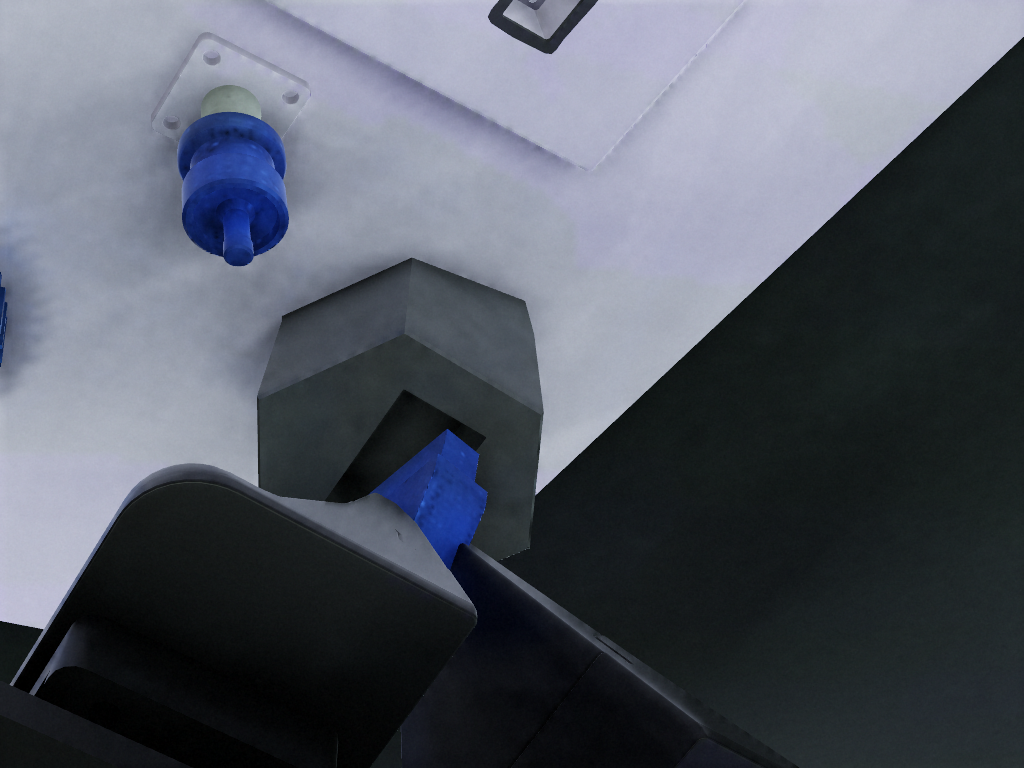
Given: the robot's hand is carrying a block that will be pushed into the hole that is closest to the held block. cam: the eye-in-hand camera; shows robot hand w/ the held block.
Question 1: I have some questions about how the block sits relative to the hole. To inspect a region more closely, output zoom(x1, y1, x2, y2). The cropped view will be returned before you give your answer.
zoom(230, 290, 570, 630)
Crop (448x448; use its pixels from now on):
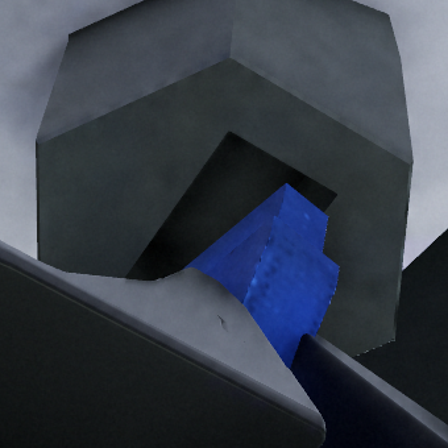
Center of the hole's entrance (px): (221, 246)
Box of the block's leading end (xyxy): [178, 182, 329, 302]
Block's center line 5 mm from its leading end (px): (247, 272)
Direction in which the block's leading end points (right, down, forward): [0.07, -0.56, 0.82]
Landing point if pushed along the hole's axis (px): (254, 218)
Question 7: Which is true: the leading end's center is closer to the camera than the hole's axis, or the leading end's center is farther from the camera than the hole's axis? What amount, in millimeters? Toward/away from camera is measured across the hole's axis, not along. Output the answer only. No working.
4.1 mm closer
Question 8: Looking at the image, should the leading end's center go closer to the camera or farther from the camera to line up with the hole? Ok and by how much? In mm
4.1 mm farther
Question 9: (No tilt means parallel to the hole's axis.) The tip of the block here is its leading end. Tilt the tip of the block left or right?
Left
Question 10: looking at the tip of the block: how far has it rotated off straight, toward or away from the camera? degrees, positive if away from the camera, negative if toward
-8°
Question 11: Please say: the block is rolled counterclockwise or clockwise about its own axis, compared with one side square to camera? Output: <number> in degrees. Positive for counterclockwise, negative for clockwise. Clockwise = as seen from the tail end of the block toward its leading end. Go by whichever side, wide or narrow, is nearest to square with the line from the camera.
-32
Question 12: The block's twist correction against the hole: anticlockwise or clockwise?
The twist correction is anticlockwise.
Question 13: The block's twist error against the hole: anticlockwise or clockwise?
The twist error is clockwise.
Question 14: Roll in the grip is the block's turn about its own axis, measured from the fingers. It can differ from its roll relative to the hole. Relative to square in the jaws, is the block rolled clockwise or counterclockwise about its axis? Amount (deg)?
10° clockwise
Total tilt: 10°
